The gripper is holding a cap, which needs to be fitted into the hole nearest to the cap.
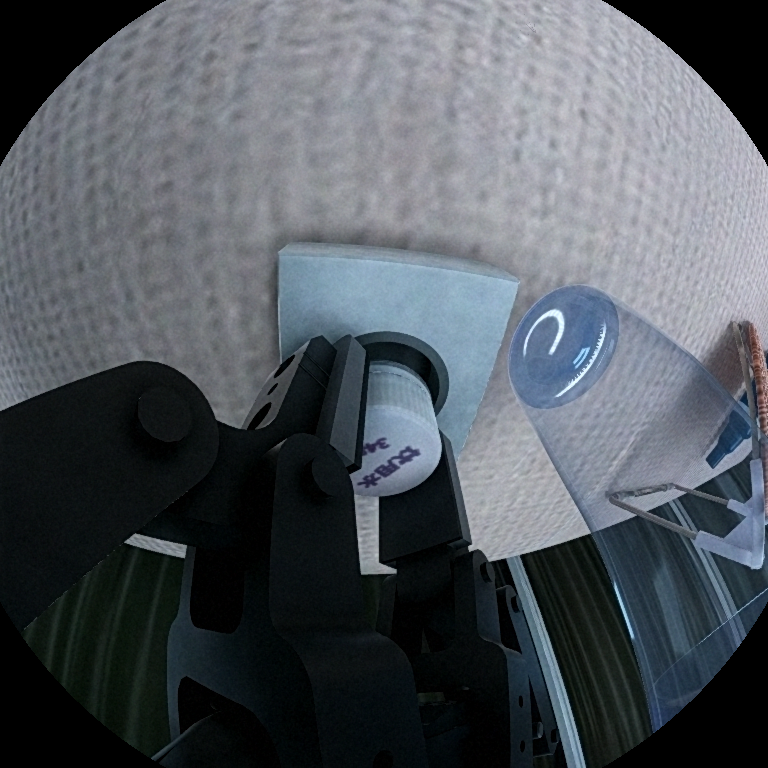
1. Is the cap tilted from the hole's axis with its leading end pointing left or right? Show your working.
Leading end at [375, 409]
10 mm back along its center line: [376, 433]
If it were straight, that would be at [378, 434]
The difference has a component of 1.7 px left
At about 3.99 px/mm, that's 1.7 / 3.99 = 0.4 mm
Its back end leans asin(0.4 / 10) = 2° that way, so its leading end points right
Final answer: right

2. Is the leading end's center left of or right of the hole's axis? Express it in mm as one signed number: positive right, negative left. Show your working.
Leading end at [375, 409], hole at [382, 394]
Gap along the axis ≈ 3.9 mm
Pushed straight in, it lands at [374, 400]
Its miss has a component of 8.5 px left
Scale that way ≈ 3.51 px/mm
Offset = 8.5 / 3.51 = 2.4 mm
Final answer: -2.4

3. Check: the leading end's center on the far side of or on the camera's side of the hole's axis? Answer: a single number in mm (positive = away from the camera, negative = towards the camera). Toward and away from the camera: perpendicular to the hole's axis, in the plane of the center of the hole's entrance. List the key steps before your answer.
Leading end at [375, 409], hole at [382, 394]
Gap along the axis ≈ 3.9 mm
Pushed straight in, it lands at [374, 400]
Its miss has a component of 5.0 px away from the camera
Scale that way ≈ 2.79 px/mm
Offset = 5.0 / 2.79 = 1.8 mm
Final answer: 1.8
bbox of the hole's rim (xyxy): [323, 341, 439, 436]
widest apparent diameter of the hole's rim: 116 px
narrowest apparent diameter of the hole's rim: 94 px
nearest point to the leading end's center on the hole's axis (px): [383, 403]
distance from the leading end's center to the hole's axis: 3.0 mm
